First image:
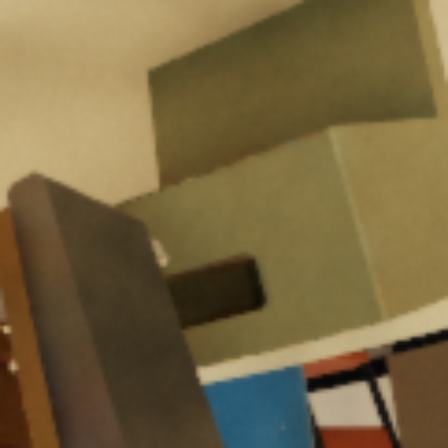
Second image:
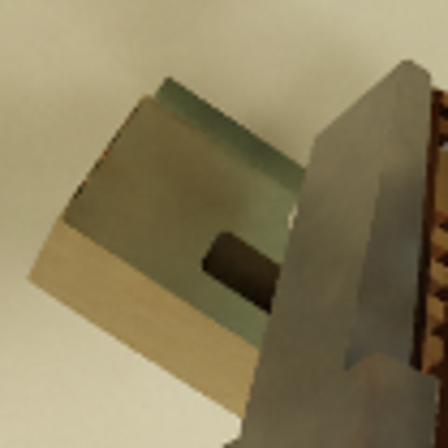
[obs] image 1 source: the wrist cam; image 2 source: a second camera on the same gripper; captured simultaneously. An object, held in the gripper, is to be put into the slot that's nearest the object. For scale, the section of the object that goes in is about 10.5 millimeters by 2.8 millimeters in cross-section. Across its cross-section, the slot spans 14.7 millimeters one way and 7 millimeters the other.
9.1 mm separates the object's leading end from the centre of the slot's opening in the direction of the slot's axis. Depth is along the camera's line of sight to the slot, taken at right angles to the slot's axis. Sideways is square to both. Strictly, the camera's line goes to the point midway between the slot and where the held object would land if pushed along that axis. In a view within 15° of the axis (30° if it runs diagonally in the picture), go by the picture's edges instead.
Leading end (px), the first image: (154, 259)
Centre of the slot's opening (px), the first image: (210, 292)
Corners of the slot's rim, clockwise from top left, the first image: (156, 278), (252, 250), (268, 307), (170, 332)
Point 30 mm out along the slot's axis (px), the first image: (34, 329)
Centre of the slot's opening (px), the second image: (256, 277)
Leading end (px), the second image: (299, 227)
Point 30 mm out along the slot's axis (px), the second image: (341, 202)
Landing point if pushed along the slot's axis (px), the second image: (275, 248)
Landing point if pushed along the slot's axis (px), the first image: (201, 250)
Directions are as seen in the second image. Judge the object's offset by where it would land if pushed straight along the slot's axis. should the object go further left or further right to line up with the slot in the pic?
further left
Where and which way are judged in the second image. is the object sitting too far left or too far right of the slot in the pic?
too far right
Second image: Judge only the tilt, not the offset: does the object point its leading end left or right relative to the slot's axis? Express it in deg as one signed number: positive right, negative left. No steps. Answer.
-9.0
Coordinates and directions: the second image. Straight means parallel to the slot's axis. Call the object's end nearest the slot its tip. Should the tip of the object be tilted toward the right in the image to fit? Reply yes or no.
yes
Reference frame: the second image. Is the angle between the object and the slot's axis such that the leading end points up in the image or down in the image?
Up
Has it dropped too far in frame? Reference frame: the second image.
No
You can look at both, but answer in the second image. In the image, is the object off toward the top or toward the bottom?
Top
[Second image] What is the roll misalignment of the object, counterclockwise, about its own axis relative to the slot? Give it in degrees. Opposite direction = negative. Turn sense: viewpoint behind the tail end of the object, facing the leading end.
+18.2
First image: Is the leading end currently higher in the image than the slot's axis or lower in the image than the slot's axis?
Higher
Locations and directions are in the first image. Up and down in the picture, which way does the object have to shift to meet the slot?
Down
